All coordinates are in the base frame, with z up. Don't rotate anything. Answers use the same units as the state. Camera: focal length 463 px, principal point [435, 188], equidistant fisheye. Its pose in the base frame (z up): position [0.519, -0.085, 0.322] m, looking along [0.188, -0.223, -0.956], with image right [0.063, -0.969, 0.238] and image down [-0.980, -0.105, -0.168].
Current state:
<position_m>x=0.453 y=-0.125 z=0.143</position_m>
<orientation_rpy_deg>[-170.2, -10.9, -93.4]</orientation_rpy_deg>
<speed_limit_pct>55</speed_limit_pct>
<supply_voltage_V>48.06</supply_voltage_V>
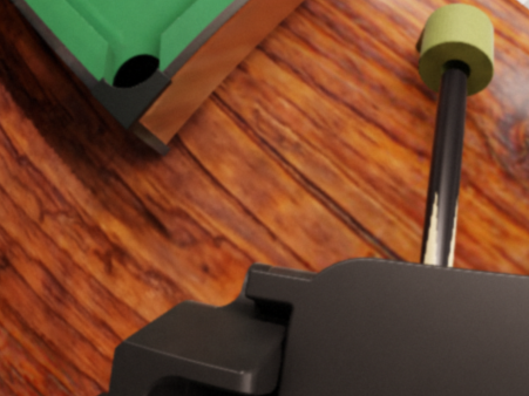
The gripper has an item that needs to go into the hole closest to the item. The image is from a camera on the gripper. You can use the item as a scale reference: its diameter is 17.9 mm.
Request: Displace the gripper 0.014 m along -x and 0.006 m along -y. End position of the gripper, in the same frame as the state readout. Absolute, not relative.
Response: x=0.439 y=-0.131 z=0.143
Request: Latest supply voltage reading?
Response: 48.06 V
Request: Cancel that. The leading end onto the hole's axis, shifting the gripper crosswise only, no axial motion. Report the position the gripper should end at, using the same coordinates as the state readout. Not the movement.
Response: x=0.452 y=-0.126 z=0.141
